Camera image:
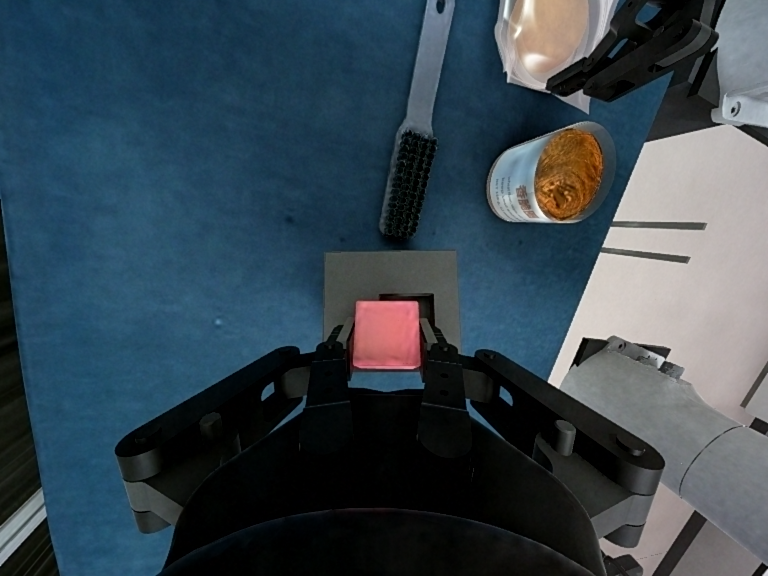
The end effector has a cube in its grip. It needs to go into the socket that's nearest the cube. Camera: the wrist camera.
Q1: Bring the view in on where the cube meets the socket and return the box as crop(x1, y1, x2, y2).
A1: crop(290, 250, 490, 450)
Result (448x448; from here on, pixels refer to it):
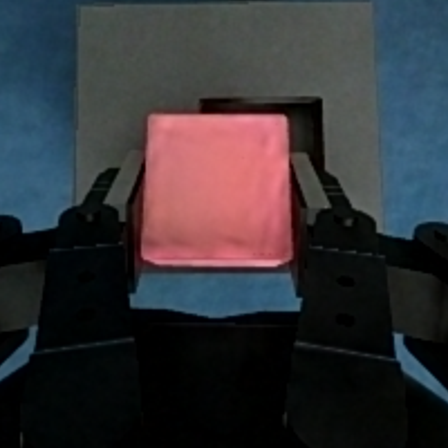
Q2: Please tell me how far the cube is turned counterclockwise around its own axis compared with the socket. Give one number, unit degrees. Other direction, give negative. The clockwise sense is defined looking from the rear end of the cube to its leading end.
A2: -1
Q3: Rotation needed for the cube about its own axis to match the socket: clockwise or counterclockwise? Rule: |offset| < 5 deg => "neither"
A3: neither
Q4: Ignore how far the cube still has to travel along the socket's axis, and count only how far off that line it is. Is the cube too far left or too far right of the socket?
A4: left
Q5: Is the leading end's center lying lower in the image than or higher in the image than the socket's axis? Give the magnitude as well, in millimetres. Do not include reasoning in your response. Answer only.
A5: 13.6 mm lower
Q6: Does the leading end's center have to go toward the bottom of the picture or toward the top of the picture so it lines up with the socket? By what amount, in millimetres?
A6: 13.6 mm up
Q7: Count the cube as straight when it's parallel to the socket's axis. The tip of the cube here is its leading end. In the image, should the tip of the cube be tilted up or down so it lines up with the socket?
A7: up
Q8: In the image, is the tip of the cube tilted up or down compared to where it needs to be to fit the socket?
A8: down
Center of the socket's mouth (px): (261, 159)
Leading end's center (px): (216, 204)
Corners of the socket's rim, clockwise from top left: (198, 97), (322, 96), (327, 223), (199, 224)
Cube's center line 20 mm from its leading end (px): (217, 193)
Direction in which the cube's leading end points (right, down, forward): [0.01, 0.35, 0.94]
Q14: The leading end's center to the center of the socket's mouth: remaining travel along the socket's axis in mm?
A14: Can't tell exactly from nearly end-on: probably 0 to 15 mm. A side view would help.
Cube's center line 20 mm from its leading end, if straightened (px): (215, 210)
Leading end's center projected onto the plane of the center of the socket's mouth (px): (217, 203)
